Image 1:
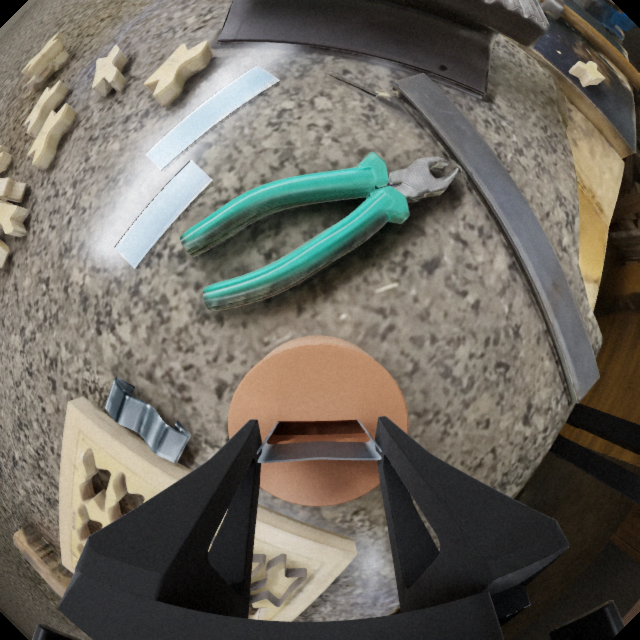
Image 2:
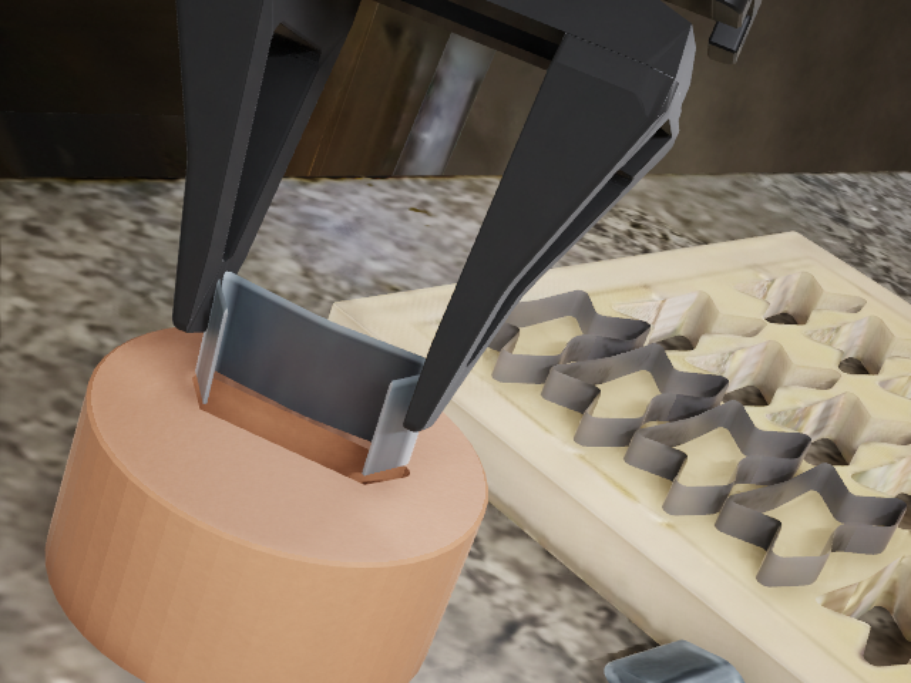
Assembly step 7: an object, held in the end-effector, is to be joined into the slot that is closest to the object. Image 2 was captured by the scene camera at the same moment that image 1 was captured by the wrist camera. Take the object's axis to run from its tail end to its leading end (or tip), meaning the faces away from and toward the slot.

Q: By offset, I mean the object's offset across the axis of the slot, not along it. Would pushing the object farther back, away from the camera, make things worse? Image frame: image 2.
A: No
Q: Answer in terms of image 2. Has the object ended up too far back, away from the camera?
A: No
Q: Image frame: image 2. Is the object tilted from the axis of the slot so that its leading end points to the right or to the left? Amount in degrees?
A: 3 deg right
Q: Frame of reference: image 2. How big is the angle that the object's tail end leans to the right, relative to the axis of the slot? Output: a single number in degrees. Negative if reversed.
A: -3
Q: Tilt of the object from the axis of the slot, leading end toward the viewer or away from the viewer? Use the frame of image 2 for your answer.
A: Away
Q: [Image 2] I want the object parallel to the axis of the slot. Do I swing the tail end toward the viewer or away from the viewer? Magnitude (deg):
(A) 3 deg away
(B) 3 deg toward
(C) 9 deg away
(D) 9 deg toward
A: C
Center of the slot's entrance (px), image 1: (318, 434)
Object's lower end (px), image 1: (318, 433)
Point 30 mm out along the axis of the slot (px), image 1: (318, 467)
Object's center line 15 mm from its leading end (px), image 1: (318, 442)
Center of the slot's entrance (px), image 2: (293, 433)
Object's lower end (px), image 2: (294, 423)
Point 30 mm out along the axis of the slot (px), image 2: (337, 304)
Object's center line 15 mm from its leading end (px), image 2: (310, 365)
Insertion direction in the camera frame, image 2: [-0.32, 0.84, 0.44]
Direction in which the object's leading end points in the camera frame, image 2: [-0.26, 0.77, 0.58]
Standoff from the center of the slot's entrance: 3.1 mm
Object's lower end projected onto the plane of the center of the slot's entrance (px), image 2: (290, 436)
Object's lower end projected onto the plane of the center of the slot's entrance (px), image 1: (318, 430)
